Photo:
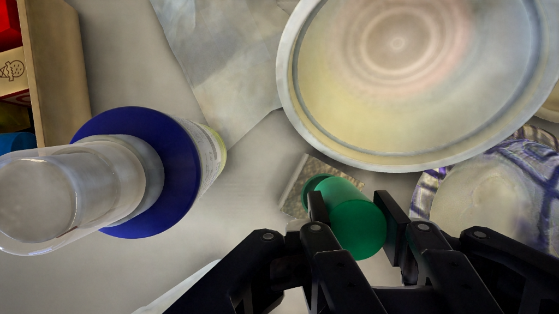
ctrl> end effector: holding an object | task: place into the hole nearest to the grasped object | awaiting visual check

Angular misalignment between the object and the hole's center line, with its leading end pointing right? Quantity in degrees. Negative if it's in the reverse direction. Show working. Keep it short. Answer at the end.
Leading end at (334, 198)
50 mm back along its center line: (352, 224)
If it were straight, that would be at (361, 218)
The difference has a component of 9.6 px left
At about 2.0 px/mm, that's 9.6 / 2.0 = 4.8 mm
Its rear end leans asin(4.8 / 50) = 6° that way, so its leading end points right
=> +6
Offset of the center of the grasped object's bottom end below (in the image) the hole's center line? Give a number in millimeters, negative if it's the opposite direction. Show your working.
Leading end at (334, 198), hole at (323, 196)
Gap along the axis ≈ 33.0 mm
Pushed straight in, it lands at (323, 190)
Its miss has a component of 6.1 px toward the top of the picture
Scale that way ≈ 1.32 px/mm
Offset = 6.1 / 1.32 = 4.6 mm
=> -4.6
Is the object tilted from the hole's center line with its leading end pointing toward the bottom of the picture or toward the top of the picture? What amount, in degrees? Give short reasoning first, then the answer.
Leading end at (334, 198)
50 mm back along its center line: (352, 224)
If it were straight, that would be at (361, 218)
The difference has a component of 6.1 px toward the bottom of the picture
At about 2.02 px/mm, that's 6.1 / 2.02 = 3.0 mm
Its rear end leans asin(3.0 / 50) = 3° that way, so its leading end points toward the top of the picture
=> up, 3 degrees
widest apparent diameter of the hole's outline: 42 px
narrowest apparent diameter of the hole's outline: 40 px
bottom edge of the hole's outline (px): (323, 217)
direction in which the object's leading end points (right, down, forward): [0.01, -0.12, 0.99]
